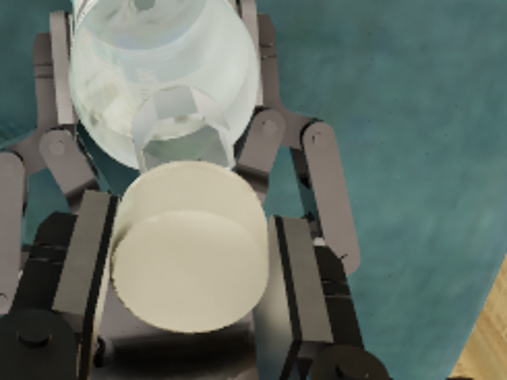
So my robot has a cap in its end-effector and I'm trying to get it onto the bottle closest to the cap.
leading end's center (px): x=190, y=221
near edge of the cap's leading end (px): x=174, y=160
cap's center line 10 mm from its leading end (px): x=189, y=250
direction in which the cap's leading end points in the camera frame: [0.04, -0.35, 0.94]
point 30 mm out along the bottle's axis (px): x=205, y=229
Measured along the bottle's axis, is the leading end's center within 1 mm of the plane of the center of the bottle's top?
no
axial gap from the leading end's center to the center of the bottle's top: 0.0321 m
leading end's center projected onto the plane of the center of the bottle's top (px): x=171, y=144
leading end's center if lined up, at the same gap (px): x=207, y=235
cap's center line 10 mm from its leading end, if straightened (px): x=197, y=250
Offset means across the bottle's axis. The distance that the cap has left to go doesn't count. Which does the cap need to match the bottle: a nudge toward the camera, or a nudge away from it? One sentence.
It needs a nudge away from the camera.
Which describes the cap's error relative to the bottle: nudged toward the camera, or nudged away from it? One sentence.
It's nudged toward the camera.
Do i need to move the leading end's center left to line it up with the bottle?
no
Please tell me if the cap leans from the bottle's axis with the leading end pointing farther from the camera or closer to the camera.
farther
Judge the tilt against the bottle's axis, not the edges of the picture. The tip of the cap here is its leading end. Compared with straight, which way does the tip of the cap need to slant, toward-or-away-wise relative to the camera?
Toward the camera
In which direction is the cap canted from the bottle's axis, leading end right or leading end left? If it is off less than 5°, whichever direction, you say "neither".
right
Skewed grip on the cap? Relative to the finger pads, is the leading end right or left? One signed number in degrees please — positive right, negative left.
0
